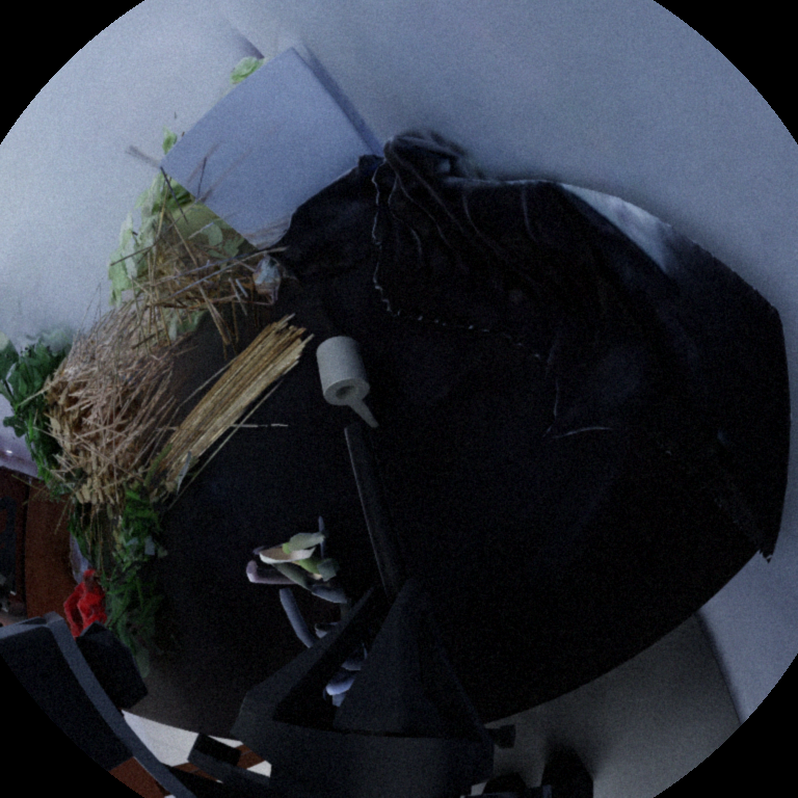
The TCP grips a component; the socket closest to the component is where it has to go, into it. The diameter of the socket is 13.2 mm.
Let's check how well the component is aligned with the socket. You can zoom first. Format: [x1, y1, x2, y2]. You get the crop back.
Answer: [240, 360, 410, 530]
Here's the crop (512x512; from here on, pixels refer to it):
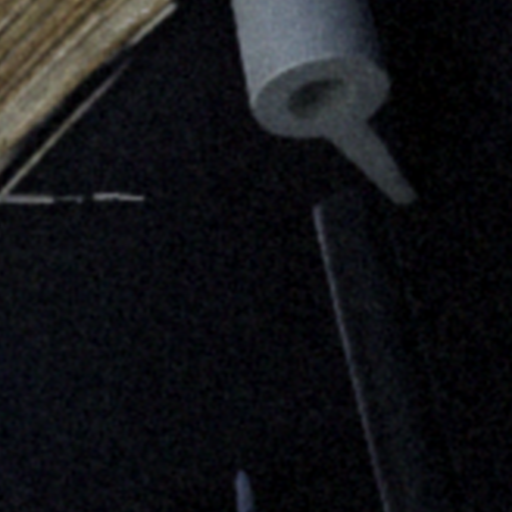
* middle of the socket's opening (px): (321, 99)
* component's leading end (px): (348, 204)
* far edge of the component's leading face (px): (352, 219)
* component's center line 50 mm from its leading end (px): (419, 484)
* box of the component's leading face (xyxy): [314, 186, 383, 221]
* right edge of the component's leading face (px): (383, 196)
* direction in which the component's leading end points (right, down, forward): [-0.27, -0.82, 0.50]
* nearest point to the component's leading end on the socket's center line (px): (346, 199)
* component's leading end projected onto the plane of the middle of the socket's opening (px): (324, 105)
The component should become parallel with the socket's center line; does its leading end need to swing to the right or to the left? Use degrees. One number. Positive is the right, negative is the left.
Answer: -1
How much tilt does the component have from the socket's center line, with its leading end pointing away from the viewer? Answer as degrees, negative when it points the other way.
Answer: 0
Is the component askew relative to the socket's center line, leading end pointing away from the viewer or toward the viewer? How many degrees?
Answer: 0 degrees
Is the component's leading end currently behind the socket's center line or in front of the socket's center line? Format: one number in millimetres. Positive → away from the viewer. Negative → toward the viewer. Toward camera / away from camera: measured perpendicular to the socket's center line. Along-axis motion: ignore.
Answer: 2.0
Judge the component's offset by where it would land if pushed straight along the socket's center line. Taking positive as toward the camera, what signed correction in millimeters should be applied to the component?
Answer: +2.0 mm
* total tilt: 1 degree
